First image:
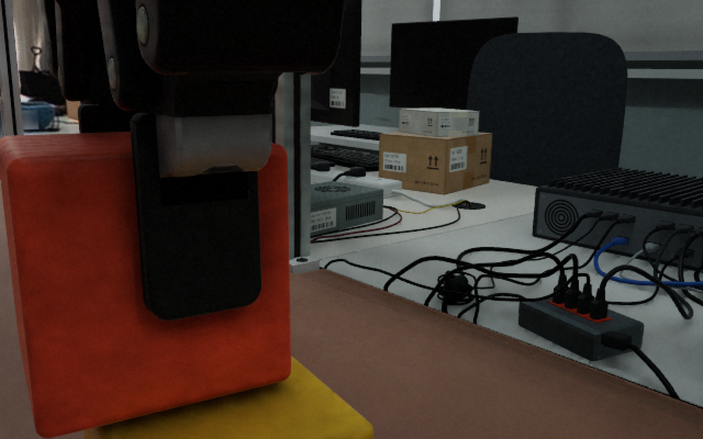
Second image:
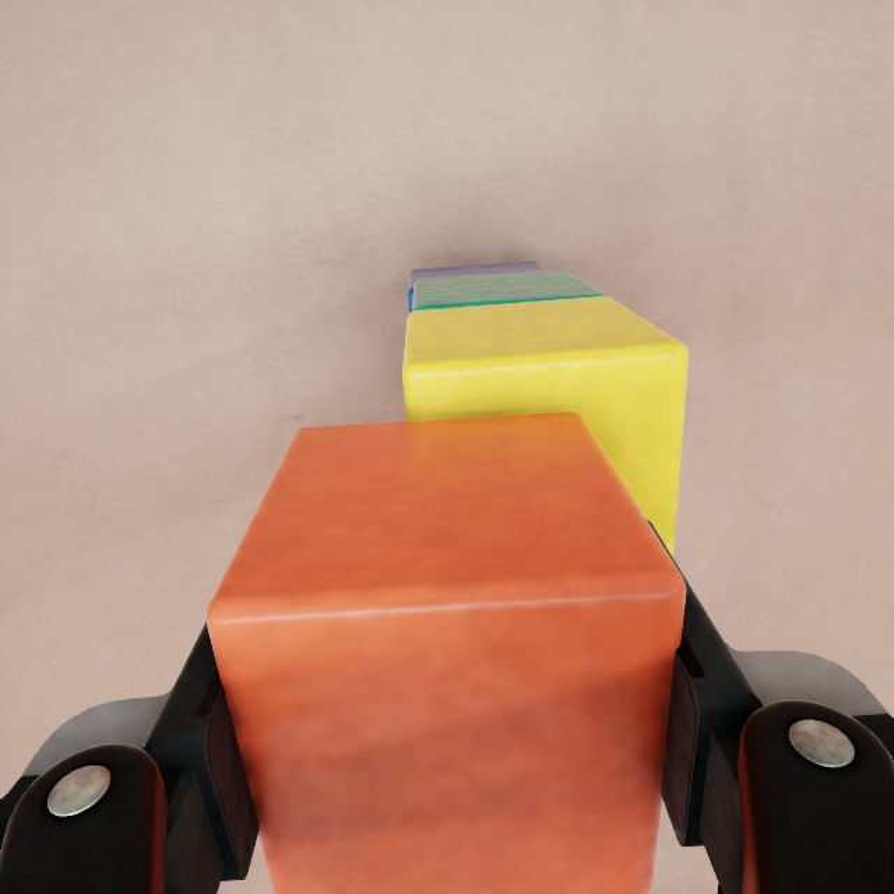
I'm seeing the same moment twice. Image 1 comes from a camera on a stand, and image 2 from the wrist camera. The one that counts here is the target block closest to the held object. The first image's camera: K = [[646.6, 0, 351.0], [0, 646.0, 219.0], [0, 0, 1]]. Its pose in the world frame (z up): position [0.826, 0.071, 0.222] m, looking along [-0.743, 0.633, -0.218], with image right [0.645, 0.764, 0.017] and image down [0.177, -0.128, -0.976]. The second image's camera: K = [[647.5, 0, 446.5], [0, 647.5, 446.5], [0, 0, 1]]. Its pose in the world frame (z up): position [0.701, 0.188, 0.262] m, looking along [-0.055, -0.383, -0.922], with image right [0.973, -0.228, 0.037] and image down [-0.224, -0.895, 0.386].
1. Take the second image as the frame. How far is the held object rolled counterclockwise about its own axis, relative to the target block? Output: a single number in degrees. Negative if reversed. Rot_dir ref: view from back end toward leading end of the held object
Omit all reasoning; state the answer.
-1
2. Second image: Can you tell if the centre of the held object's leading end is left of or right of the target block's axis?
left
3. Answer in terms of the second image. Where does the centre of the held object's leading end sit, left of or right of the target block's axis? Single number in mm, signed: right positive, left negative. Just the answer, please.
-21.1
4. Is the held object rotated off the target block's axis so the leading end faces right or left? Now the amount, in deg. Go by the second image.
right, 1 degree
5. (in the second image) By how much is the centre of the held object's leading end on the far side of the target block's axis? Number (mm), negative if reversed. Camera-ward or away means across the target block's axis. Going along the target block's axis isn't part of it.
+6.4
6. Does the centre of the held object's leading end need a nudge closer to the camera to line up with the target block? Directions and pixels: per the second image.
yes
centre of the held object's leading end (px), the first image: [149, 363]
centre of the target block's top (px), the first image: [218, 397]
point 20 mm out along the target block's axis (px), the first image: [215, 309]
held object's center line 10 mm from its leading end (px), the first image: [146, 323]
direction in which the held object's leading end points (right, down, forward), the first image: [0.00, 0.98, 0.21]
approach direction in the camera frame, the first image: [-0.02, 0.98, 0.22]
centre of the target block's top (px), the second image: [548, 483]
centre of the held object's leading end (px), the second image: [445, 541]
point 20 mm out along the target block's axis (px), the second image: [571, 538]
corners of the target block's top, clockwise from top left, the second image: [401, 368], [692, 346], [673, 581], [425, 601]
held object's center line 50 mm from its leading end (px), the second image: [456, 765]
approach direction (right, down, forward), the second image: [-0.04, -0.39, 0.92]
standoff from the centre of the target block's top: 1.8 mm
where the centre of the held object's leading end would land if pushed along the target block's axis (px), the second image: [445, 536]
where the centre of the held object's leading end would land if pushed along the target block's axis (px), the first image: [149, 371]
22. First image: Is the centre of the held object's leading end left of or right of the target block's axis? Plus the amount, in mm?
left, 14.6 mm
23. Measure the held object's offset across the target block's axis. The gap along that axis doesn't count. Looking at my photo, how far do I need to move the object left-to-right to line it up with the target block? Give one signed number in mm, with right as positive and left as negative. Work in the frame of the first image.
+14.6 mm
